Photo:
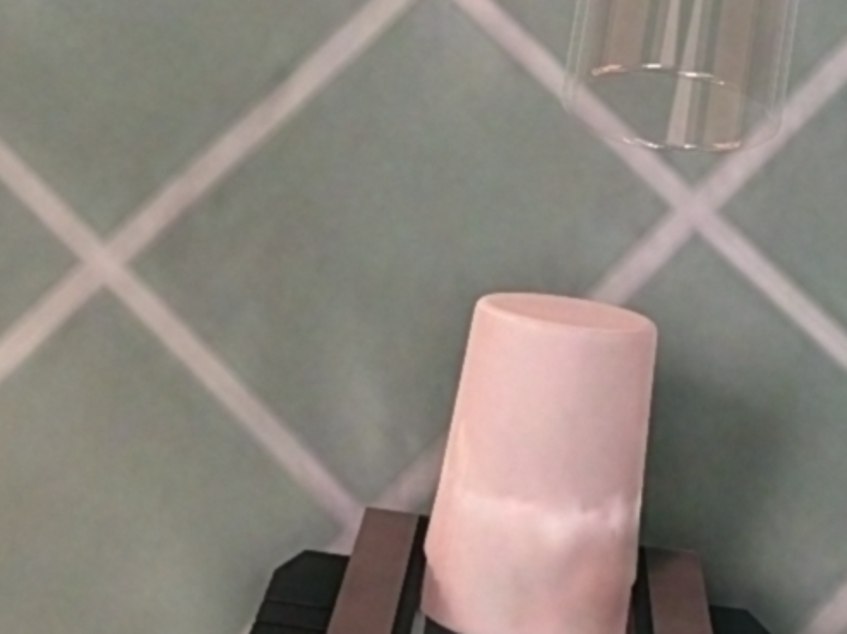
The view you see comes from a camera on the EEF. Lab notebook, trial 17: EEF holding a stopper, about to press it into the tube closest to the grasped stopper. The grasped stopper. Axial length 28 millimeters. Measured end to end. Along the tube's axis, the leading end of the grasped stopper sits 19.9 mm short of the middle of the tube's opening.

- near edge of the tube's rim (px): (677, 77)
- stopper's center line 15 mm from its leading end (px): (542, 475)
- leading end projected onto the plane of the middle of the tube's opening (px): (601, 95)

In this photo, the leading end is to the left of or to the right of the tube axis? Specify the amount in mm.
6 mm left

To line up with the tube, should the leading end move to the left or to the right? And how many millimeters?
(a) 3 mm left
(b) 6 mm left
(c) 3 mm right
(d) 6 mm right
d
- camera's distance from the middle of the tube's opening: 16.6 cm
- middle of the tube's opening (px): (669, 115)

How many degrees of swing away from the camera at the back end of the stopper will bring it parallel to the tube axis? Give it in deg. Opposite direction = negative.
-24

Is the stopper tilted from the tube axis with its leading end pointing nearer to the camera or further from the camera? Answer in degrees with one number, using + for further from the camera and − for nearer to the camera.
-24
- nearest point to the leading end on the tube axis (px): (637, 327)

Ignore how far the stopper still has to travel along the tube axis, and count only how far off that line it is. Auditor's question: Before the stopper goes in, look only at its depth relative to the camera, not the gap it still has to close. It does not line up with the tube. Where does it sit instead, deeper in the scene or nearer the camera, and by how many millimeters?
Nearer the camera, 2 mm

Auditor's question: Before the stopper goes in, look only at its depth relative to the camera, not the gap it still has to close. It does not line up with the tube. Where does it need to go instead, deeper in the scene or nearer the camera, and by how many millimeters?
Deeper in the scene, 2 mm
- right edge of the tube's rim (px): (770, 129)
